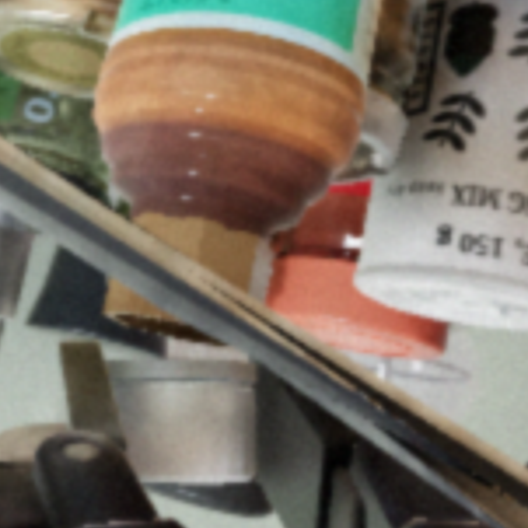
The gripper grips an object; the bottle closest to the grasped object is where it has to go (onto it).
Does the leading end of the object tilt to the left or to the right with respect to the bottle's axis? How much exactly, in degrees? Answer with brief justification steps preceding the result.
Leading end at [168, 364]
10 mm back along its center line: [170, 423]
If it were straight, that would be at [156, 421]
The difference has a component of 13.8 px to the right
At about 5.92 px/mm, that's 13.8 / 5.92 = 2.3 mm
Its tail end leans asin(2.3 / 10) = 13° that way, so its leading end points to the left
Answer: 13 degrees left
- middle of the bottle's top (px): [177, 330]
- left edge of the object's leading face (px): [82, 365]
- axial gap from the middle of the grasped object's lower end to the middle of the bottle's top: 4.6 mm
